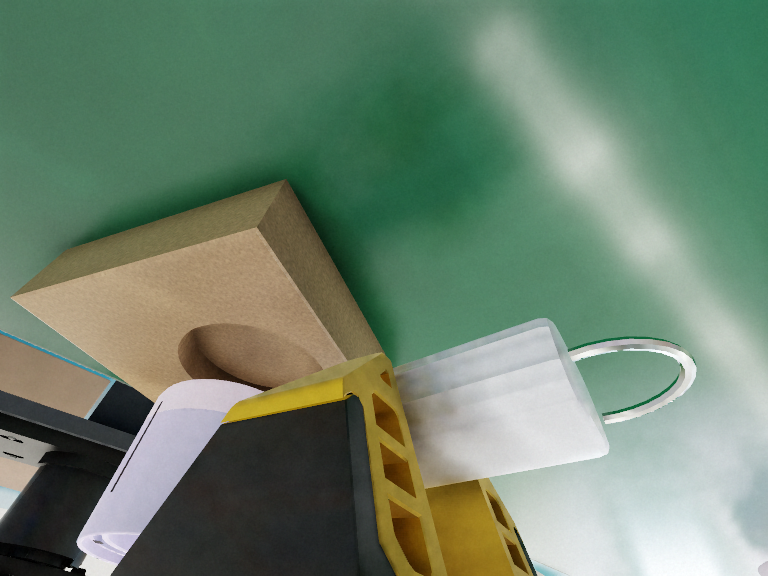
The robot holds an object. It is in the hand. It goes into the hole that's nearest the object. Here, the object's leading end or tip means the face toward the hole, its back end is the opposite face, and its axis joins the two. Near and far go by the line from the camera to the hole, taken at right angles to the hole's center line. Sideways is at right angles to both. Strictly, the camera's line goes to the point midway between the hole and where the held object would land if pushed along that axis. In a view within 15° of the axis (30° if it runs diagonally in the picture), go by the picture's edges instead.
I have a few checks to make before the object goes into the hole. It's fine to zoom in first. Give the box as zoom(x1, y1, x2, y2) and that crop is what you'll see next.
zoom(120, 230, 370, 480)
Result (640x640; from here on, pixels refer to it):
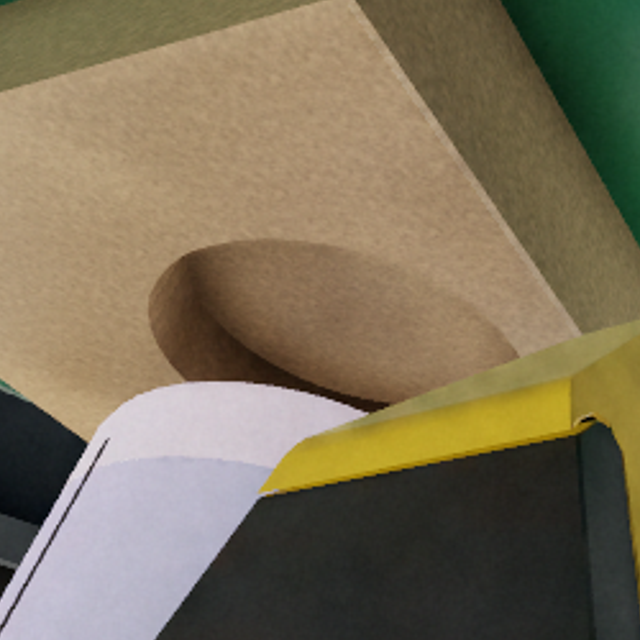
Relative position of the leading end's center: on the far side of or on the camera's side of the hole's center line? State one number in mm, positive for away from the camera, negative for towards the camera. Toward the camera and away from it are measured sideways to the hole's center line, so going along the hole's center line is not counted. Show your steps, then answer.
Leading end at (290, 481), hole at (342, 366)
Gap along the axis ≈ 17.9 mm
Pushed straight in, it lands at (327, 393)
Its miss has a component of 31.0 px away from the camera
Scale that way ≈ 2.77 px/mm
Offset = 31.0 / 2.77 = 11.2 mm
So: 11.2
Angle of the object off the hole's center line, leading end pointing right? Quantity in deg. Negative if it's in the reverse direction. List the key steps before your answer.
Leading end at (290, 481)
10 mm back along its center line: (269, 536)
If it were straight, that would be at (267, 536)
The difference has a component of 1.4 px right
At about 6.12 px/mm, that's 1.4 / 6.12 = 0.2 mm
Its back end leans asin(0.2 / 10) = 1° that way, so its leading end points left
So: -1
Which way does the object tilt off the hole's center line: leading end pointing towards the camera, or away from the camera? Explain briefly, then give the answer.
If it were straight, the object would be seen about 66° from end-on
It's seen about 64° from end-on
Its back end leans 66 - 64 = 2° towards the camera, so its leading end points away from the camera
So: away
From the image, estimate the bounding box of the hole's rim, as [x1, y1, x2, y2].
[147, 239, 529, 464]
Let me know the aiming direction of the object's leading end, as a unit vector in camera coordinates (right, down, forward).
[0.06, -0.67, 0.74]
